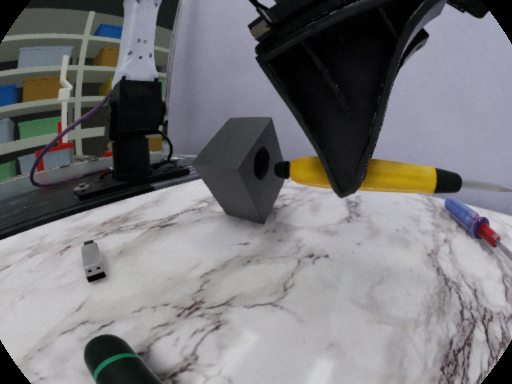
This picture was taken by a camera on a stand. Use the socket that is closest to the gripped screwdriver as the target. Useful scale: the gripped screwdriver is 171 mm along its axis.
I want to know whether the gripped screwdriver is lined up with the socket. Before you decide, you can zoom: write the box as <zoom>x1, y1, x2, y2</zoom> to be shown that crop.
<zoom>220, 110, 330, 220</zoom>
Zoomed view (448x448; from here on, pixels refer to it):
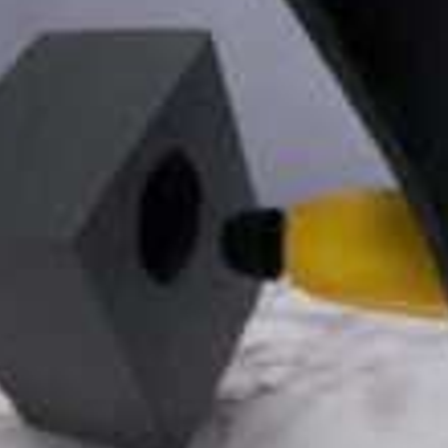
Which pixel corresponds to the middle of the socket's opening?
[171, 218]
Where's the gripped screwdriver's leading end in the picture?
[227, 243]
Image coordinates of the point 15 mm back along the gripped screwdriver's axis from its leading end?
[311, 246]
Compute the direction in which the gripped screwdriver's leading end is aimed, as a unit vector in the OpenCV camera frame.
[-0.86, -0.08, 0.51]
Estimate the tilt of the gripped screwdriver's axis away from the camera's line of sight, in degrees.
65 degrees
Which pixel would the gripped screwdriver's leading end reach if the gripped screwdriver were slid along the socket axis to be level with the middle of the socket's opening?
[172, 236]
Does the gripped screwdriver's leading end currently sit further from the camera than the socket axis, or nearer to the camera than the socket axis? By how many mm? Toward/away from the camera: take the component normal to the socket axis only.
Further, 1.0 mm
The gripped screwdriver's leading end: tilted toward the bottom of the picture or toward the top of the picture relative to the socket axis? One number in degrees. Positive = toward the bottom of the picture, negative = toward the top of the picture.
5
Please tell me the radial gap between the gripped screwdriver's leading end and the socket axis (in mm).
3.2 mm
